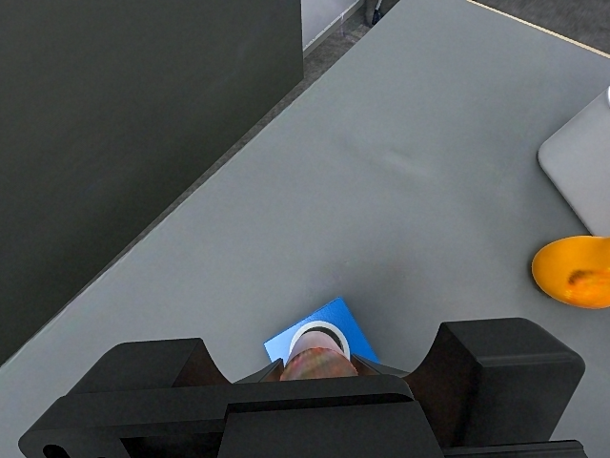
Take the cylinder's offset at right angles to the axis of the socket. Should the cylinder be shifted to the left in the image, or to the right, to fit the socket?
It should be shifted to the right.

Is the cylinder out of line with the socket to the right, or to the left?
left

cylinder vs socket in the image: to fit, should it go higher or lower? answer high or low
high

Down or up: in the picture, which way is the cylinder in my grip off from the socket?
down
